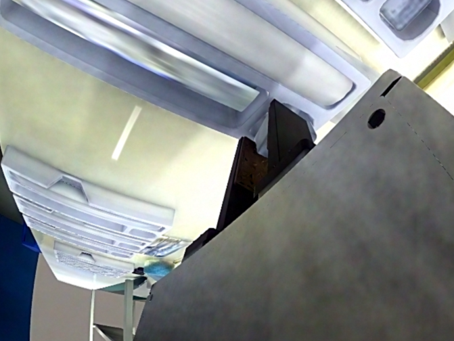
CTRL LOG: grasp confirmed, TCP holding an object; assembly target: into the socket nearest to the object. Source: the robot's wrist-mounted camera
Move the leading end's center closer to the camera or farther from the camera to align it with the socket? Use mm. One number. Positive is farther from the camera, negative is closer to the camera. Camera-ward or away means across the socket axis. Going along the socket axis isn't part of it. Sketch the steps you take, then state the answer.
Leading end at (282, 129), socket at (282, 127)
Gap along the axis ≈ 4.7 mm
Pushed straight in, it lands at (281, 124)
Its miss has a component of 2.8 px closer to the camera
Scale that way ≈ 0.92 px/mm
Offset = 2.8 / 0.92 = 3.0 mm
Final answer: 3.0

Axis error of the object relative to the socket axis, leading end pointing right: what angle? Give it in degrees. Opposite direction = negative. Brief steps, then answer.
Leading end at (282, 129)
10 mm back along its center line: (285, 139)
If it were straight, that would be at (284, 141)
The difference has a component of 0.8 px right
At about 1.54 px/mm, that's 0.8 / 1.54 = 0.5 mm
Its rear end leans asin(0.5 / 10) = 3° that way, so its leading end points left
Final answer: -3

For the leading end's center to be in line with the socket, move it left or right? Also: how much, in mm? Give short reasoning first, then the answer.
Leading end at (282, 129), socket at (282, 127)
Gap along the axis ≈ 4.7 mm
Pushed straight in, it lands at (281, 124)
Its miss has a component of 0.5 px left
Scale that way ≈ 1.44 px/mm
Offset = 0.5 / 1.44 = 0.3 mm
Final answer: 0.3 mm right

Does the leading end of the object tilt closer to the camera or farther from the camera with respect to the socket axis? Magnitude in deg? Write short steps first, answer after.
Leading end at (282, 129)
10 mm back along its center line: (285, 139)
If it were straight, that would be at (284, 141)
The difference has a component of 1.7 px closer to the camera
At about 0.91 px/mm, that's 1.7 / 0.91 = 1.9 mm
Its rear end leans asin(1.9 / 10) = 11° that way, so its leading end points farther from the camera
Final answer: 11° farther
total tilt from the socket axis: 11°
